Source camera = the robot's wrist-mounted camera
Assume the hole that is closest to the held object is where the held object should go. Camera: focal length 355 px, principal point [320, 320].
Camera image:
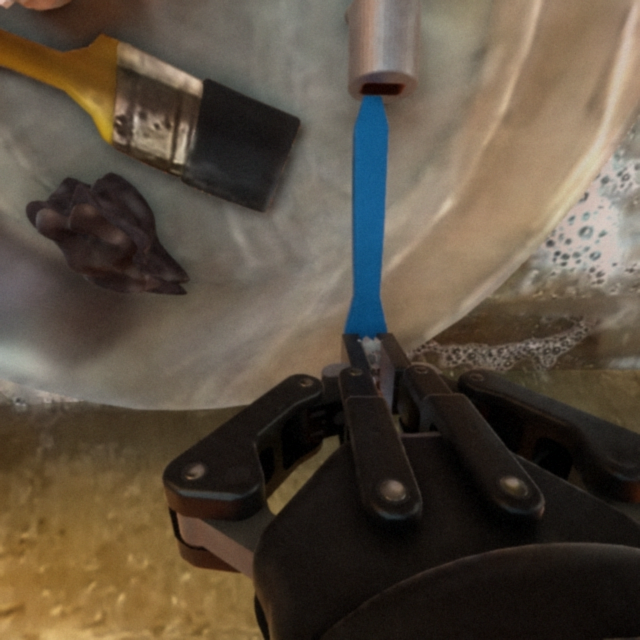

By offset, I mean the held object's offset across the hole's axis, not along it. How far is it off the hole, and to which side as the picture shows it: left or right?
4.6 mm to the left

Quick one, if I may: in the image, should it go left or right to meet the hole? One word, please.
right

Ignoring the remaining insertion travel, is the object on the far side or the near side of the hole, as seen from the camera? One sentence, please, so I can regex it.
It is on the far side.
